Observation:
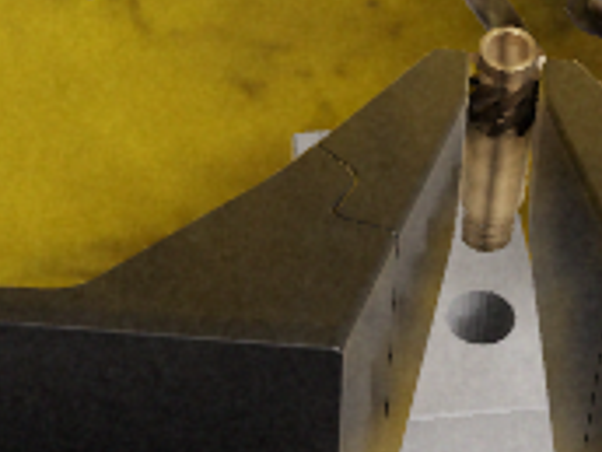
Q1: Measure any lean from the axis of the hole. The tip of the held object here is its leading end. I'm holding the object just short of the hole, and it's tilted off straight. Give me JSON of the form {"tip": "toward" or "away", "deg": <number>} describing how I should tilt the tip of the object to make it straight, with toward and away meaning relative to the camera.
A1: {"tip": "toward", "deg": 8}

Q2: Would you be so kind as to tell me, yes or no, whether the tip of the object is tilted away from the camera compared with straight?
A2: Yes

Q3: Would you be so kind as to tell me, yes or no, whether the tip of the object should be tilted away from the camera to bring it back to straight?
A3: No

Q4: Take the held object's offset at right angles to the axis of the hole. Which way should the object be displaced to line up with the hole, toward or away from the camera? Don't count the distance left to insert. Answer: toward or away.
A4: toward

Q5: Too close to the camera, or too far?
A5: Too far.
